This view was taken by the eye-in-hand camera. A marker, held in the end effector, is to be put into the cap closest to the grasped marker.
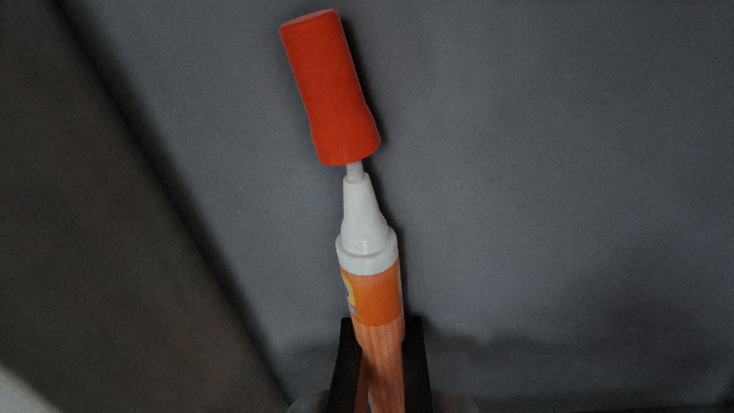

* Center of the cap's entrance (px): (349, 149)
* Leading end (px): (353, 157)
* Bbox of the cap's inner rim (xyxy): [322, 135, 377, 163]
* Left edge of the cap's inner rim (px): (322, 157)
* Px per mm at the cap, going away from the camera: 1.8
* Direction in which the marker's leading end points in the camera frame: [-0.12, -0.83, -0.55]
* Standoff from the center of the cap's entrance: 2 mm
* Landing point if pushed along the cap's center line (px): (350, 149)

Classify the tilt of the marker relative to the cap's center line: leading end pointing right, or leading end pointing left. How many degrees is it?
8 degrees right
